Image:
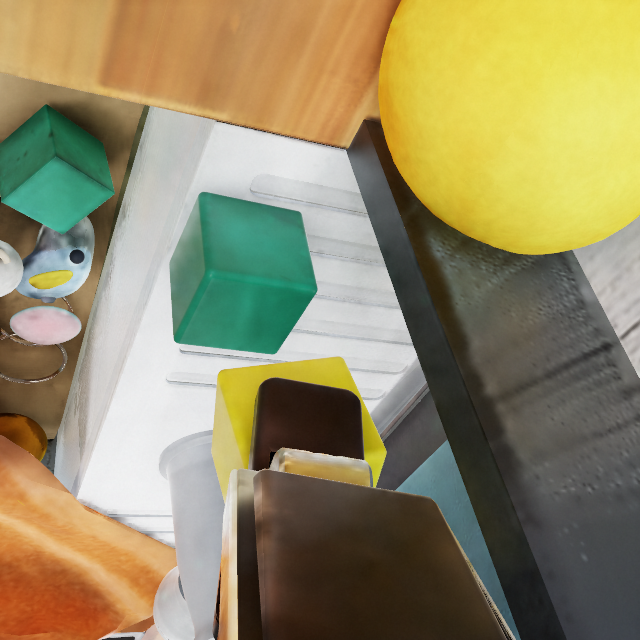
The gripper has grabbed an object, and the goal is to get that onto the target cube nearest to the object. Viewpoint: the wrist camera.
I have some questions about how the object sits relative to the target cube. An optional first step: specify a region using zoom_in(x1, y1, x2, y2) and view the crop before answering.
zoom_in(120, 230, 420, 530)
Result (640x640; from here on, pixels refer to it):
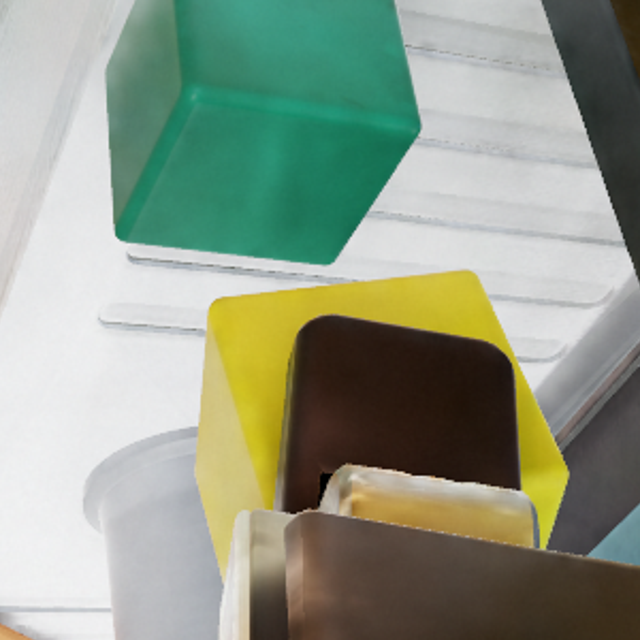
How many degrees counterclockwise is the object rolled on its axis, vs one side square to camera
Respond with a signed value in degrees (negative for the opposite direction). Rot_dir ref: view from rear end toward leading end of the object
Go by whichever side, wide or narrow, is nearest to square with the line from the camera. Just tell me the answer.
-19.0
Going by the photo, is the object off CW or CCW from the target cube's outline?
It's off 13.6° CCW.
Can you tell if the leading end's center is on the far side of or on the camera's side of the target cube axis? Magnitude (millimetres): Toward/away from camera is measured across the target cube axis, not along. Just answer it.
0 mm
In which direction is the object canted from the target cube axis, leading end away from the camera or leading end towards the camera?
Away
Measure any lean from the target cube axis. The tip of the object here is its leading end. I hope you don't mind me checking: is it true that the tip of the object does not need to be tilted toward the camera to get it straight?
No
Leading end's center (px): (330, 368)
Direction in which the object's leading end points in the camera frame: [-0.30, -0.67, 0.68]
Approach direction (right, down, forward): [-0.18, -0.79, 0.59]
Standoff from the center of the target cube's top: 26 mm
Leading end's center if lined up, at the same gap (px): (297, 372)
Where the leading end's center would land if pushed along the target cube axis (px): (299, 187)
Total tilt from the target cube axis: 11.2 deg
